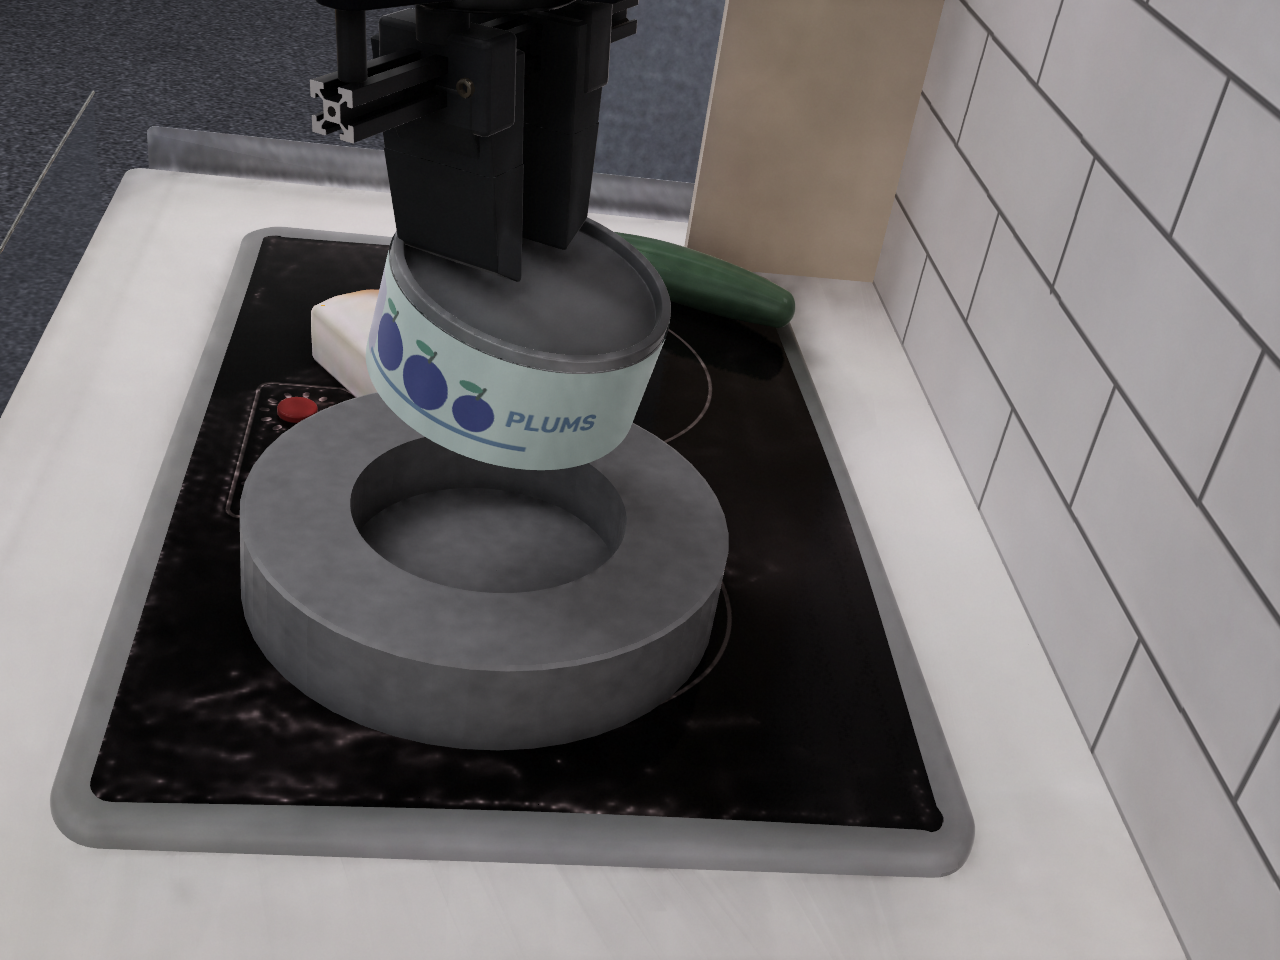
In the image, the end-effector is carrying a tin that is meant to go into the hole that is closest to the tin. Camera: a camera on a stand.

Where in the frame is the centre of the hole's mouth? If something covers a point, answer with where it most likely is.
(490, 506)

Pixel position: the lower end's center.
(502, 376)

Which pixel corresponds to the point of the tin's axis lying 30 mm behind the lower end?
(535, 271)

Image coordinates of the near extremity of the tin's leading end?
(491, 464)

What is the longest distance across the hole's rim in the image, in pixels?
277 px

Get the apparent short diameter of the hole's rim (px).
160 px

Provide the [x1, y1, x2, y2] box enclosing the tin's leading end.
[365, 294, 633, 469]

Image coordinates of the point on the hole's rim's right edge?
(626, 519)

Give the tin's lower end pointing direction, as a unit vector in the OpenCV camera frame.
[-0.30, 0.73, 0.62]

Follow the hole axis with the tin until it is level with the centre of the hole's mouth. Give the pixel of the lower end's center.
(490, 497)

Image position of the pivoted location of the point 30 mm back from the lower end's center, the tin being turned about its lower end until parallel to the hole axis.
(514, 260)

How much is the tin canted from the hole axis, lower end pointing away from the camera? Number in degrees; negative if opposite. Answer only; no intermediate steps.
6

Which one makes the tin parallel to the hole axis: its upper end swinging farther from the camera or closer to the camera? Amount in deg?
farther, 6°

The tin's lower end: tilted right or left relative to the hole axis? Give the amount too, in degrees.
left, 9°

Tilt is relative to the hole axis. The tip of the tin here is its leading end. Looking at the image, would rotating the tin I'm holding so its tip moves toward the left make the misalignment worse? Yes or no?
Yes

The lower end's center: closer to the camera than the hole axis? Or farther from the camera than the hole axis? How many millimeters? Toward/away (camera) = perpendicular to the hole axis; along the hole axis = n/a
farther, 3.9 mm

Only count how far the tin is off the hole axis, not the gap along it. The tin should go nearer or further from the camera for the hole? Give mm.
Nearer, 3.9 mm.

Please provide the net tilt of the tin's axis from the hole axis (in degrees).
11°

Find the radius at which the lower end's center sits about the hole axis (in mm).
3.9 mm
